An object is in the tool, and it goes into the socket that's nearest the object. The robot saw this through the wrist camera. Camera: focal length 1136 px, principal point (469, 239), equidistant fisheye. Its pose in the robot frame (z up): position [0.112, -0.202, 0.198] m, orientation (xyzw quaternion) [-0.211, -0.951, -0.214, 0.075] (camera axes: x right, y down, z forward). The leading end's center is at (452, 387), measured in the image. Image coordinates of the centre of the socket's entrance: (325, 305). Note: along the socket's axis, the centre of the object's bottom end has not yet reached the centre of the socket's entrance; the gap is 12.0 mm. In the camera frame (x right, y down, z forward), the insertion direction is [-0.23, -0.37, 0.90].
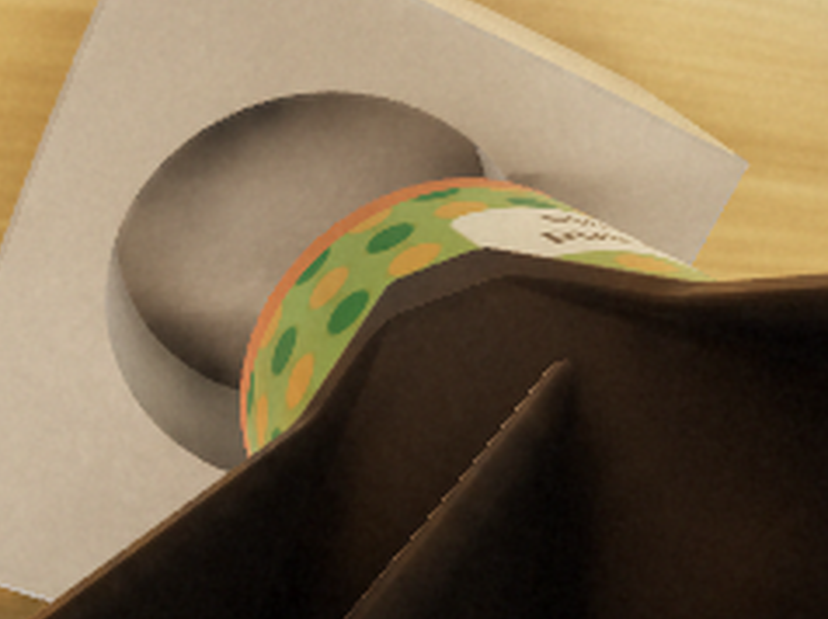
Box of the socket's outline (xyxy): [106, 92, 536, 486]
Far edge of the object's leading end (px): (510, 547)
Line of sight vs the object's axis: 30 deg
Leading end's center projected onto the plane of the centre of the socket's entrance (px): (434, 348)

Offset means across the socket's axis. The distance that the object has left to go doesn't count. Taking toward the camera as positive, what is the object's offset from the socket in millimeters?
-13 mm

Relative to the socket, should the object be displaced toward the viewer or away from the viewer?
Toward the viewer

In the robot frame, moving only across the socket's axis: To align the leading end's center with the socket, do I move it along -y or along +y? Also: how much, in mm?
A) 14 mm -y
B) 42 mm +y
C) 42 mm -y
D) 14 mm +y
A

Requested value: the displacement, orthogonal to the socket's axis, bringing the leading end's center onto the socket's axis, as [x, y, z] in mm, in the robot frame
[11.4, -14.3, 0.0]

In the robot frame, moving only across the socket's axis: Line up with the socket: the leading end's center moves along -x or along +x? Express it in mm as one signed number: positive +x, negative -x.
11

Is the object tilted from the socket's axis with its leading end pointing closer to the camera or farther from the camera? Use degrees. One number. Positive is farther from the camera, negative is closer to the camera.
4

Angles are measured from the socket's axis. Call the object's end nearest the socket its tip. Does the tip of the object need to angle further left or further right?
Further right

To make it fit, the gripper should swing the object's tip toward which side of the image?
Right

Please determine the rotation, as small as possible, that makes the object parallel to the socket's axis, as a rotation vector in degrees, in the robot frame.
[-3, 9, 0]
